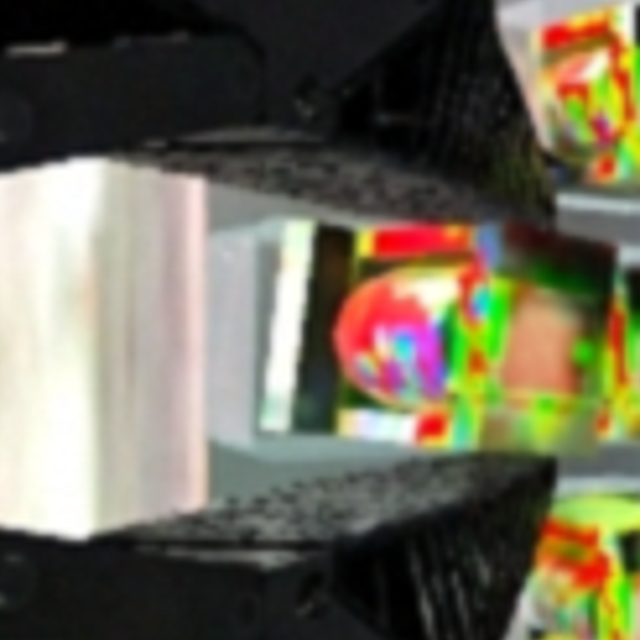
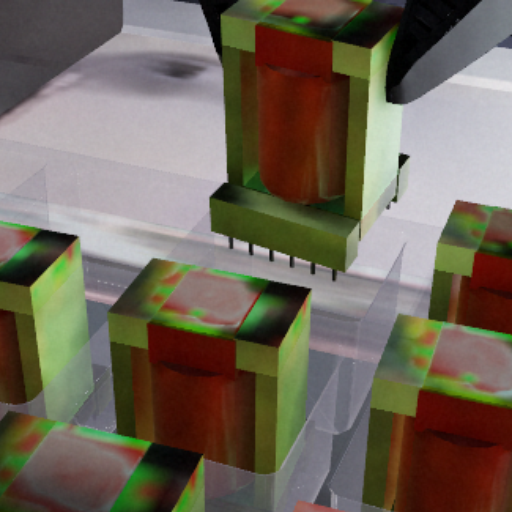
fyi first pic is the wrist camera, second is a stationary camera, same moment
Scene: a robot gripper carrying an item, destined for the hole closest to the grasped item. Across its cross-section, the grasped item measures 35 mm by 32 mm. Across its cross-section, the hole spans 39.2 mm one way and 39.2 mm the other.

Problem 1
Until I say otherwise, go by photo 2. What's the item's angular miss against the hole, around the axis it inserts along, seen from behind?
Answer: 6 degrees clockwise
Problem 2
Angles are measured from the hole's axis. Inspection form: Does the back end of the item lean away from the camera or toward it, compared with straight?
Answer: The back end leans 6° toward the camera.
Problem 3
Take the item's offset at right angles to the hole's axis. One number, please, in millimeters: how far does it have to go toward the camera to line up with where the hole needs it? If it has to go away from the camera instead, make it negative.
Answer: +4.1 mm
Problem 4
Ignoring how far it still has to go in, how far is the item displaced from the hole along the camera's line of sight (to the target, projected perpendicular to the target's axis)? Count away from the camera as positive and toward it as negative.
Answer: +4.1 mm
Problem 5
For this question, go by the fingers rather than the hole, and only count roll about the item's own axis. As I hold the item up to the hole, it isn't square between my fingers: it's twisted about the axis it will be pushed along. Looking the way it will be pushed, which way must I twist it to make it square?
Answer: Counterclockwise
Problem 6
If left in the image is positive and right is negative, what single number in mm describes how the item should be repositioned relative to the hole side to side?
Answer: +2.0 mm
